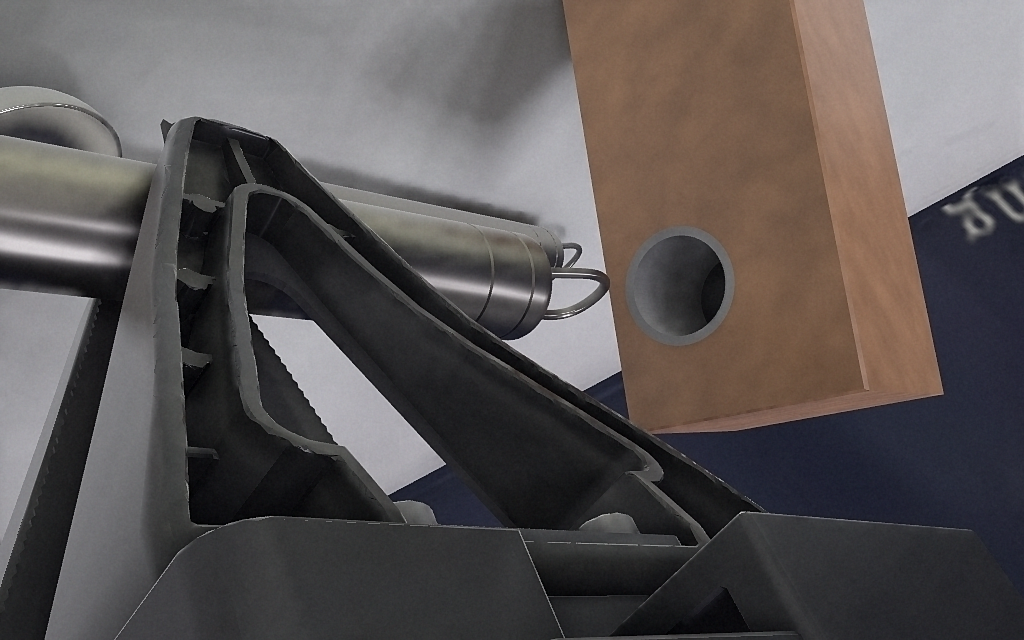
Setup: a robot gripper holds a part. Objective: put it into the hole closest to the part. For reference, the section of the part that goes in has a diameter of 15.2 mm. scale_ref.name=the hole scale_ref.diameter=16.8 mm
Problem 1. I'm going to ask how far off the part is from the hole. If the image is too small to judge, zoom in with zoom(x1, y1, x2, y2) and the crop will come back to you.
zoom(400, 70, 800, 470)
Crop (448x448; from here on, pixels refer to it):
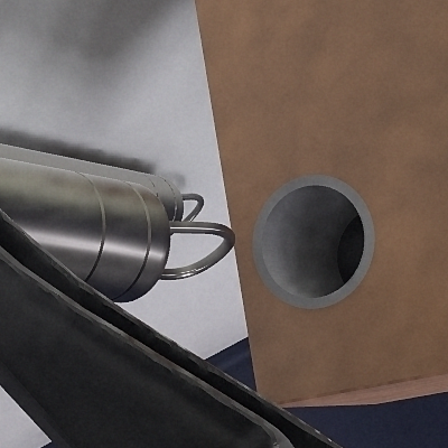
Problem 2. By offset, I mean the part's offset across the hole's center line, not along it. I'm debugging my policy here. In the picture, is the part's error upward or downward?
Downward
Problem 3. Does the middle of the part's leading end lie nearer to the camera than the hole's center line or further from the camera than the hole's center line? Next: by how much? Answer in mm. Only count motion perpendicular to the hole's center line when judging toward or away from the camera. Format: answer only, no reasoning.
1.5 mm further
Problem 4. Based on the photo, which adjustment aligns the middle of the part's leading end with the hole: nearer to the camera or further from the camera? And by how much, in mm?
1.5 mm nearer
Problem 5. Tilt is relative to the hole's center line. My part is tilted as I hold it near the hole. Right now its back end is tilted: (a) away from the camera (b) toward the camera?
a
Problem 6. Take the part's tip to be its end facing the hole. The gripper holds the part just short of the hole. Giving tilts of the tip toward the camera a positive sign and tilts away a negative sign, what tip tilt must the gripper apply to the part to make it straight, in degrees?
-13°
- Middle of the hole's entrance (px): x=311, y=241
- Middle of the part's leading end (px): x=220, y=256
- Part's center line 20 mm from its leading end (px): x=112, y=240
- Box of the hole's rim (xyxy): [261, 185, 364, 297]
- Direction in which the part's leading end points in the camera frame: [0.72, 0.09, 0.69]
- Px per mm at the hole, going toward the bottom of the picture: 6.8
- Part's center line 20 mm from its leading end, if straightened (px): x=139, y=244
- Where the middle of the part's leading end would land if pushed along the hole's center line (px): x=298, y=268
